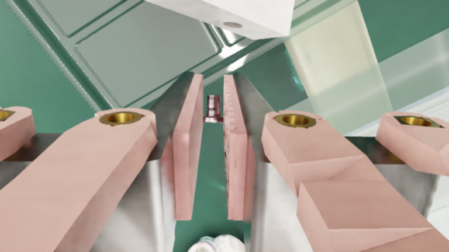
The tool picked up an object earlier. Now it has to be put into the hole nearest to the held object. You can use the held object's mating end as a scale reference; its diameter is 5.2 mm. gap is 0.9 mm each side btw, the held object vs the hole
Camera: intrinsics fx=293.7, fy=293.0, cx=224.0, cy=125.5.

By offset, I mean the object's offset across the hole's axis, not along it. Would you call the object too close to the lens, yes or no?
No

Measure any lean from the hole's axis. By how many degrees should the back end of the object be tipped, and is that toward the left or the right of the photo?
7°, toward the left.

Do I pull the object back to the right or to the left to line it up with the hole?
right
